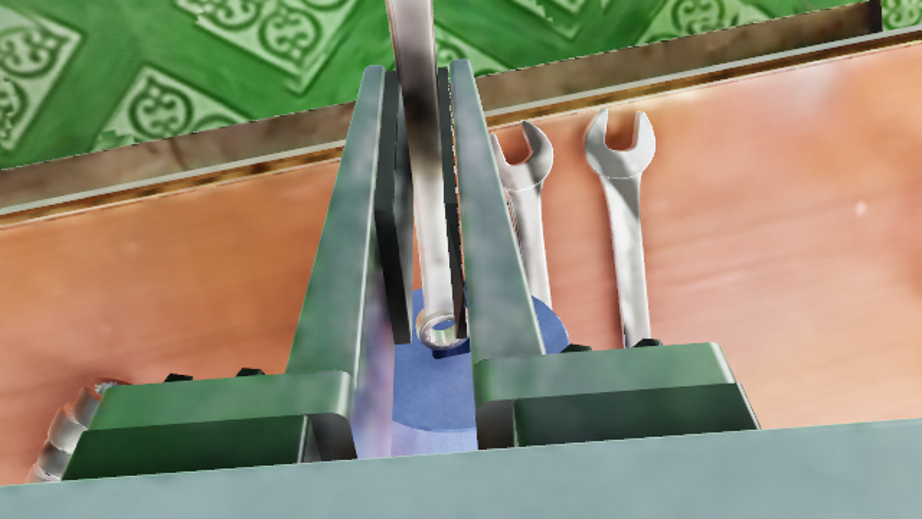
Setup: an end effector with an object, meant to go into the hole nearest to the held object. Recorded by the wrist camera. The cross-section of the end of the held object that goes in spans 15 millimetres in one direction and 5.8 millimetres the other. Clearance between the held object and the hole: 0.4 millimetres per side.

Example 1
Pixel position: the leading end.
[446, 343]

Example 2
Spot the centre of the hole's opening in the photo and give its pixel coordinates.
[459, 346]

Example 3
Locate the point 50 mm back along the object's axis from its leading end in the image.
[429, 201]

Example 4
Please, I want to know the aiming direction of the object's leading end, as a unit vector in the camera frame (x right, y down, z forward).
[0.06, 0.73, 0.68]

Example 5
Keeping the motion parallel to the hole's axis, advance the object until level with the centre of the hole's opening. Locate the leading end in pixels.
[446, 348]

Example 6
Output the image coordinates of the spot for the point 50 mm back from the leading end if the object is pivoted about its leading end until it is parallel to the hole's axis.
[427, 186]

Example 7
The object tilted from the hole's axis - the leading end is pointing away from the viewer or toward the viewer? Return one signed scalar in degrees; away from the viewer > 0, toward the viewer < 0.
7

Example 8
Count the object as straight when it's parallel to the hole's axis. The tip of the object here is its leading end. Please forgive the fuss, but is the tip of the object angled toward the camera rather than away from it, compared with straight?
No

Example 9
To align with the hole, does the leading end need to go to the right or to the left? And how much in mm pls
Right, 3.5 mm

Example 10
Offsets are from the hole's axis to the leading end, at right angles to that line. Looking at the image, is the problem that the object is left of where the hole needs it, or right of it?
It's left of it.

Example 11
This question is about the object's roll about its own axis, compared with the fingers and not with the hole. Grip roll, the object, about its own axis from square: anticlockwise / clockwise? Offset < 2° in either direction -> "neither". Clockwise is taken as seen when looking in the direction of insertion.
Anticlockwise
